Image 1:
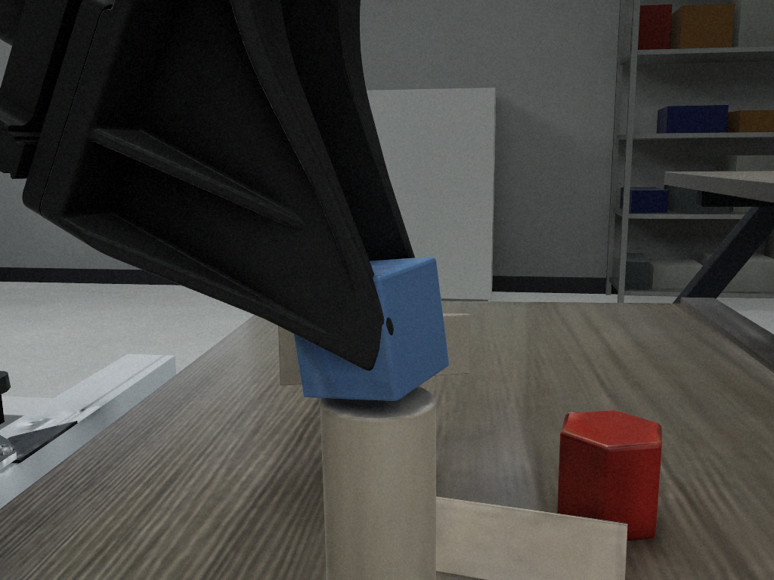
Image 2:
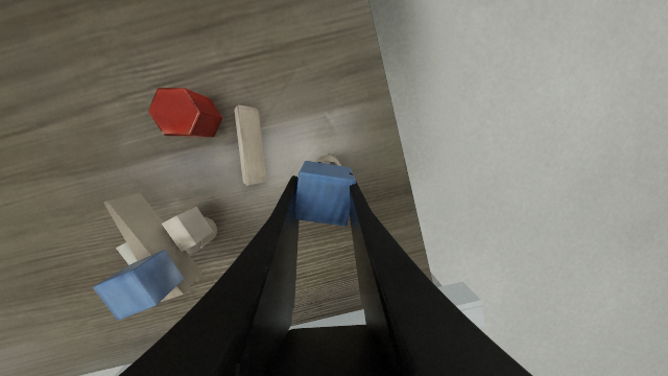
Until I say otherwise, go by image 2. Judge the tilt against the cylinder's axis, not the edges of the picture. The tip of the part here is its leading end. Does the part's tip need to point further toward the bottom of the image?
Yes
